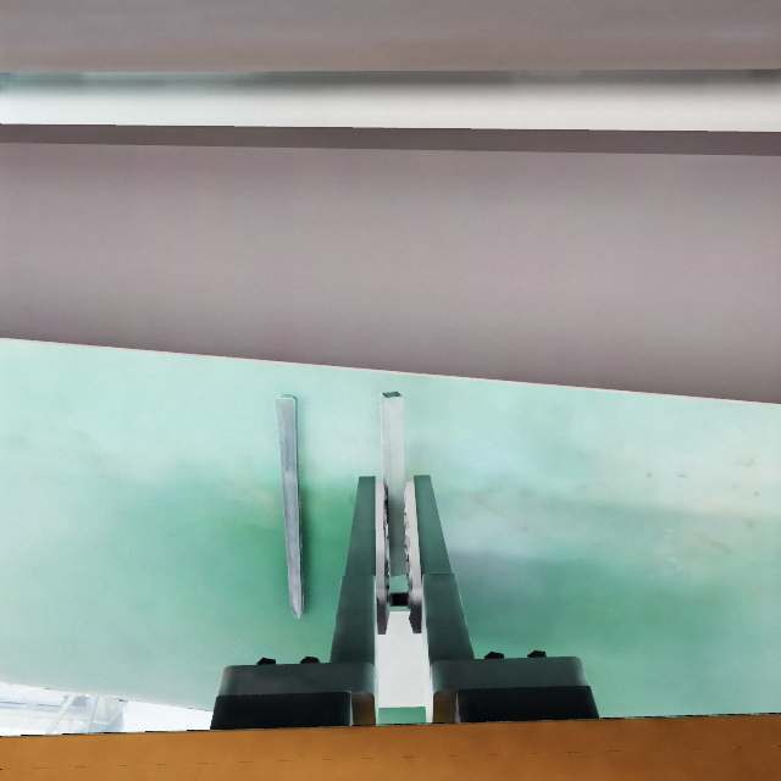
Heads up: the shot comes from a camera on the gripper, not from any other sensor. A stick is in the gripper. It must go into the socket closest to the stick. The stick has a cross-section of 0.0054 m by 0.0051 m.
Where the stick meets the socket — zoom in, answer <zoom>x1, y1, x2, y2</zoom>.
<zoom>320, 450, 520, 650</zoom>
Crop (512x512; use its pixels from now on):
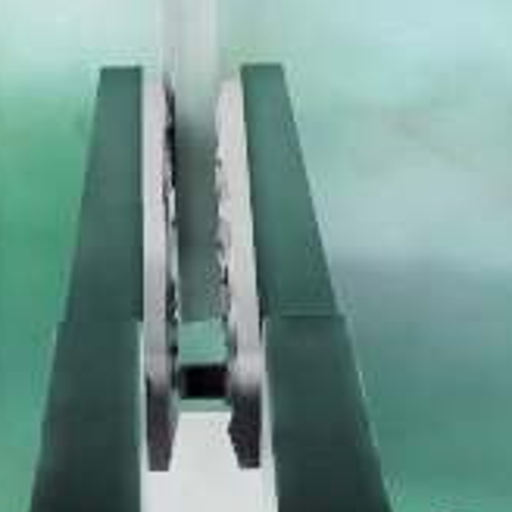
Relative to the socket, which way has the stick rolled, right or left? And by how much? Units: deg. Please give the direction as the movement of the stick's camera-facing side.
Hard to tell from this view: somewhere between 6 deg right and 35 deg right. A closer look or another angle would help.
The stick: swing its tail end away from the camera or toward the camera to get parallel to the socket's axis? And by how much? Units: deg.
away, 3 deg
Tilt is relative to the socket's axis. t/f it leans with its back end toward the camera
true
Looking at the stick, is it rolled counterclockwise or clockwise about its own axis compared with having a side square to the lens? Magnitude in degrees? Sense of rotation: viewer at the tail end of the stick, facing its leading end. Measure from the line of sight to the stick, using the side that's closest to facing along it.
Unclear from this view: somewhere between 3 deg clockwise and 26 deg counterclockwise. I'd look again from closer, or from another side.
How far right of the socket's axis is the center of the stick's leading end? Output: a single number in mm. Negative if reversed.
-1.6
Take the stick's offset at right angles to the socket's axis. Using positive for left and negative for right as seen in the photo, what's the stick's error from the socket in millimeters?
+1.6 mm
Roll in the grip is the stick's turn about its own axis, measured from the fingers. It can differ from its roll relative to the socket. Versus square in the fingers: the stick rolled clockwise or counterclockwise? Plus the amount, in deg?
Unclear from this view: probably between 12 deg counterclockwise and 40 deg counterclockwise. A closer look or another angle would help.
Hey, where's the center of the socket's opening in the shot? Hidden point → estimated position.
[210, 381]
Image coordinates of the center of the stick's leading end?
[194, 309]
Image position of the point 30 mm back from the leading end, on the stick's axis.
[188, 57]
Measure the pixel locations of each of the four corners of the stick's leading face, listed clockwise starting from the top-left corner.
[165, 301], [209, 293], [224, 318], [179, 326]
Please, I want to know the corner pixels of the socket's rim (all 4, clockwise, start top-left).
[185, 367], [236, 366], [237, 395], [184, 396]
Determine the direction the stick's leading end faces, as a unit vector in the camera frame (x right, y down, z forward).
[0.02, 0.95, 0.30]
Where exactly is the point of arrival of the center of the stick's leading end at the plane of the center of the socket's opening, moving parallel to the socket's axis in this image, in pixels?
[196, 382]
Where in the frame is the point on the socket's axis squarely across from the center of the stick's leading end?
[209, 308]
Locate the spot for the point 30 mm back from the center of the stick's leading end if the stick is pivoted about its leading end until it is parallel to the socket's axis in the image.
[187, 51]
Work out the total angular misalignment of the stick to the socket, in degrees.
3 deg
